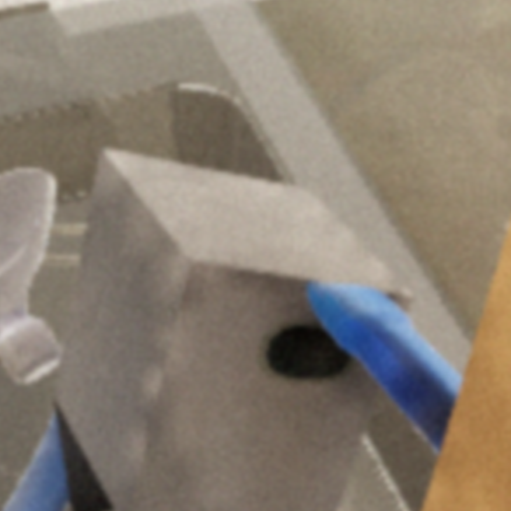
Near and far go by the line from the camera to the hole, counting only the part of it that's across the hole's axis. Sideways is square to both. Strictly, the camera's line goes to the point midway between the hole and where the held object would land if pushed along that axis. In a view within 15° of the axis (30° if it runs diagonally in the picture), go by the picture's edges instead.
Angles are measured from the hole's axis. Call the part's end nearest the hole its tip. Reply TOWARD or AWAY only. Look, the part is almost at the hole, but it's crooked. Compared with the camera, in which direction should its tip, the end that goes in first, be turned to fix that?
AWAY

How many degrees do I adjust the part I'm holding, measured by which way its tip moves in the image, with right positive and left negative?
2°

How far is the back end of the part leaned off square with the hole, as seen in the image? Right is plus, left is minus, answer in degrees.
2°

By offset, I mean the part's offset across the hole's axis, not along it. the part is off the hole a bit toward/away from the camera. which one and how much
toward, 4.7 mm

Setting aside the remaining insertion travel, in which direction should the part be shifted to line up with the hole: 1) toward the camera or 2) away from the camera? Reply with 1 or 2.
2

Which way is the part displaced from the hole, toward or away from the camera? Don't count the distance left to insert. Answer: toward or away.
toward

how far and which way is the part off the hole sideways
5.9 mm right
